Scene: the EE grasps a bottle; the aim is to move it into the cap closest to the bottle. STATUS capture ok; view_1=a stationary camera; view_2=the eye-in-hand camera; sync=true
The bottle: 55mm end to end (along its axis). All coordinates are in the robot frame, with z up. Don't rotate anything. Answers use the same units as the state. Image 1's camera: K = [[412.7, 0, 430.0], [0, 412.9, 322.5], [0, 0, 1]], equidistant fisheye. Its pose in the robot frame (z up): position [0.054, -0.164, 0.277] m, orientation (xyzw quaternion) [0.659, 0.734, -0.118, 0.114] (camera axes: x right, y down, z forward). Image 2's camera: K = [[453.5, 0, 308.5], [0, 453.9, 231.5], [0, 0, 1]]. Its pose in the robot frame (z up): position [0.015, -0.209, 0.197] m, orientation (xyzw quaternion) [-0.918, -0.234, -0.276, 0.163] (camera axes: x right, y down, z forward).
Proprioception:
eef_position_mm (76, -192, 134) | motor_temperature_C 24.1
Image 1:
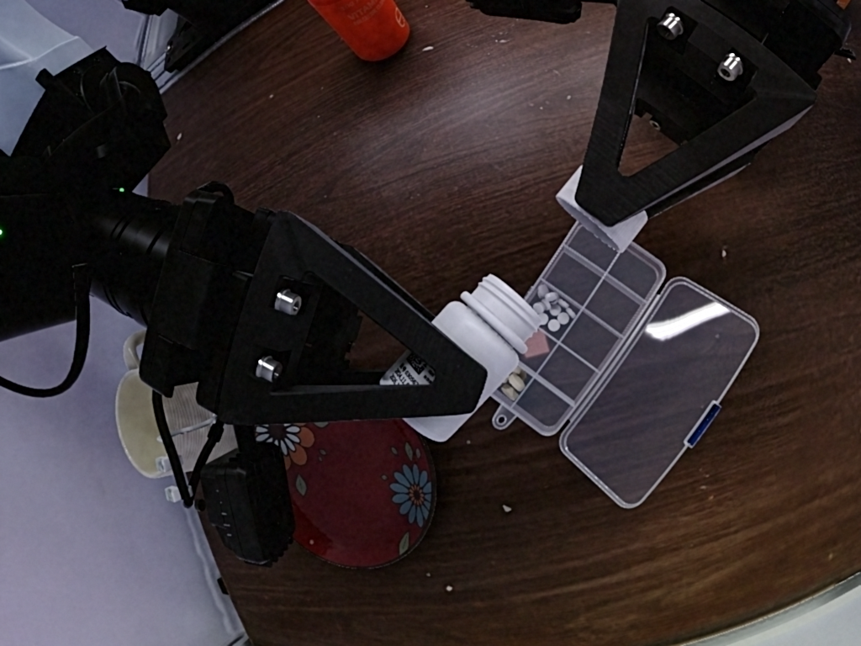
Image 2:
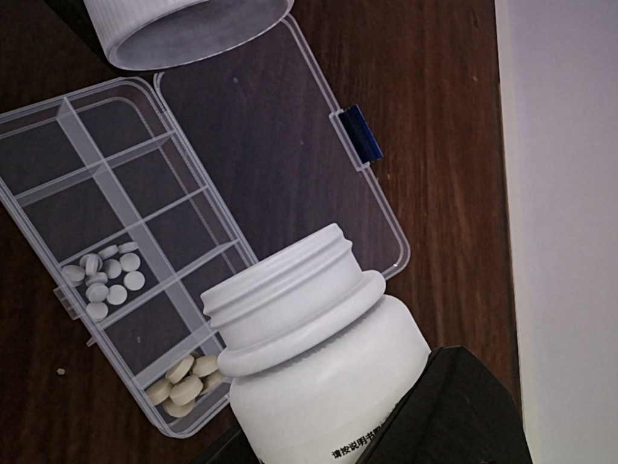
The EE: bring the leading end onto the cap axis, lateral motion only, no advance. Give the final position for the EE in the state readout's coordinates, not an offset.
(78, -189, 134)

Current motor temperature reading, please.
24.1 C
